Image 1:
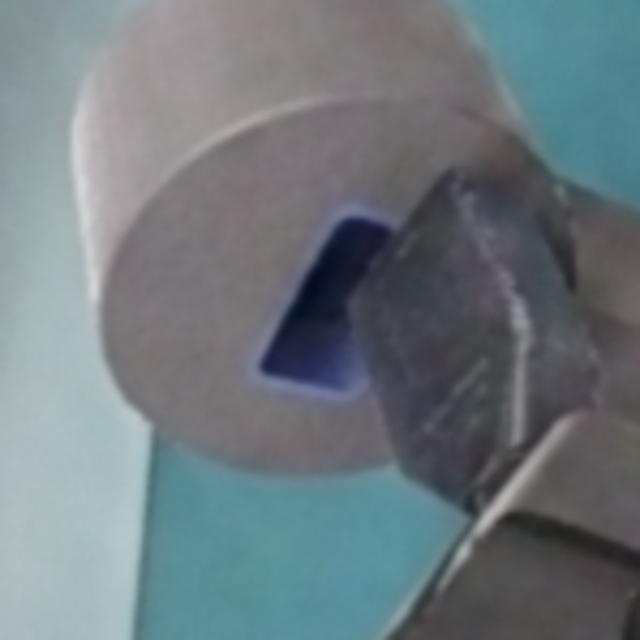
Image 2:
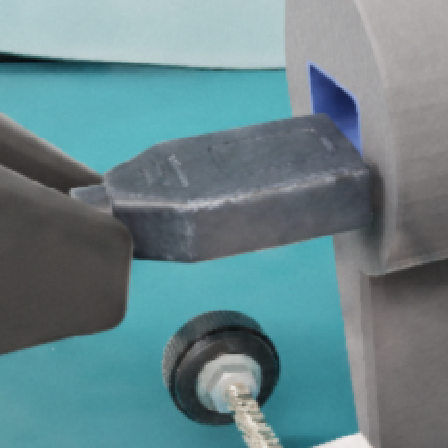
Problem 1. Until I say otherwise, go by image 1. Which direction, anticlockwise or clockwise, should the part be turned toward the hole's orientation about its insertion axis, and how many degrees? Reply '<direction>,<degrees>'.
anticlockwise,7.3
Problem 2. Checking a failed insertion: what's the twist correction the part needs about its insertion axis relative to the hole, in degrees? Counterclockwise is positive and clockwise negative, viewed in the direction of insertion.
7.3°
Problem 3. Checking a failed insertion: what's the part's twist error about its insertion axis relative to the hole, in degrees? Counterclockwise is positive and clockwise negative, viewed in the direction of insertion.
-7.3°
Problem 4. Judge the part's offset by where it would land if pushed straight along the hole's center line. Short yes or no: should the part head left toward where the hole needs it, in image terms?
Yes
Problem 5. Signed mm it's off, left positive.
-9.1 mm
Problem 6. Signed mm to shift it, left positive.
9.1 mm
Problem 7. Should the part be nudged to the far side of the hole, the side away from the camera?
Yes
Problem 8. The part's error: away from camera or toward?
Toward the camera.
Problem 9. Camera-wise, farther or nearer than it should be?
Nearer
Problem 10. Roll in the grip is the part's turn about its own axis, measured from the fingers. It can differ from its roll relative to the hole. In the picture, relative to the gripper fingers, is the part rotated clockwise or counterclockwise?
It's rotated clockwise.
